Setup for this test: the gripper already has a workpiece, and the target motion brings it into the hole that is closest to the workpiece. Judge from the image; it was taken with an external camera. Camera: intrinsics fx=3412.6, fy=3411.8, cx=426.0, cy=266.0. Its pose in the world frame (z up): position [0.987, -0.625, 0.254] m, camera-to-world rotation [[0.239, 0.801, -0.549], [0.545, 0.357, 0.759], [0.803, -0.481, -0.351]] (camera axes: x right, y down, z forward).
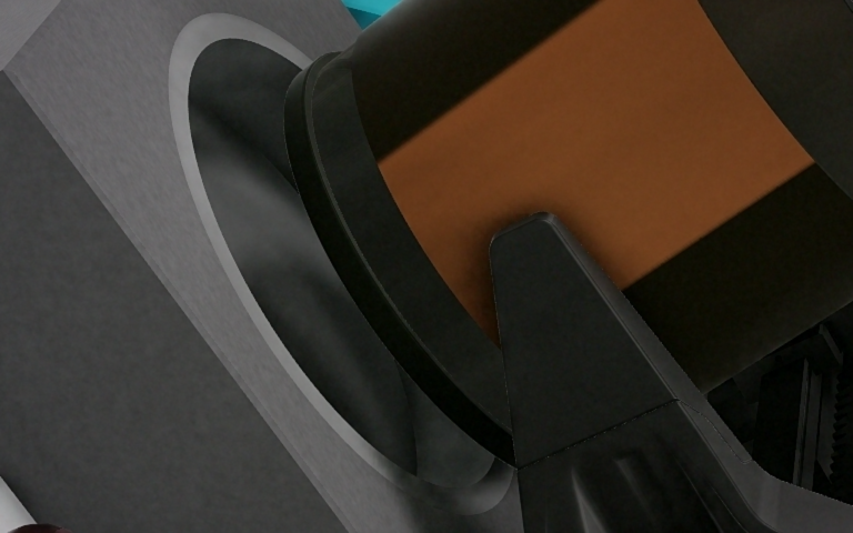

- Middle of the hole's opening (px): [349, 259]
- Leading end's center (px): [444, 272]
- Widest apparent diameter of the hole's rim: 511 px
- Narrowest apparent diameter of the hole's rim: 189 px
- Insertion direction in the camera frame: [-0.80, 0.48, 0.35]
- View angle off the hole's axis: 68°
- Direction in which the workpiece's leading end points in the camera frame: [-0.77, 0.54, 0.36]
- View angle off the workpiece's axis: 69°
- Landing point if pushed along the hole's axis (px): [390, 304]
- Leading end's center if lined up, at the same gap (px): [403, 227]
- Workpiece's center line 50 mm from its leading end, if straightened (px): [690, 125]
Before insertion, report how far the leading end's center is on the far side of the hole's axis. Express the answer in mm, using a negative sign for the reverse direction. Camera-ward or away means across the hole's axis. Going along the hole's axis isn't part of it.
+6
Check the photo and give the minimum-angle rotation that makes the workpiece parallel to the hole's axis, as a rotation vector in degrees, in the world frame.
[-3, 3, 0]
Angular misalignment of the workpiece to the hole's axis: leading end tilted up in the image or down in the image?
Down
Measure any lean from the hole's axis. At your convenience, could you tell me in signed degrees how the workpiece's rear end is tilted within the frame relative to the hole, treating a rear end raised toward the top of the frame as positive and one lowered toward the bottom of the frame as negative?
+4°
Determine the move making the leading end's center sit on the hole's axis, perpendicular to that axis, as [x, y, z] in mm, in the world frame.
[-4.7, -10.6, 0.0]
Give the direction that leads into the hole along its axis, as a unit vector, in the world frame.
[0.00, 0.00, -1.00]
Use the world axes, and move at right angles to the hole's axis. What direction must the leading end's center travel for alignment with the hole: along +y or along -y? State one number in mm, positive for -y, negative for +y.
+11
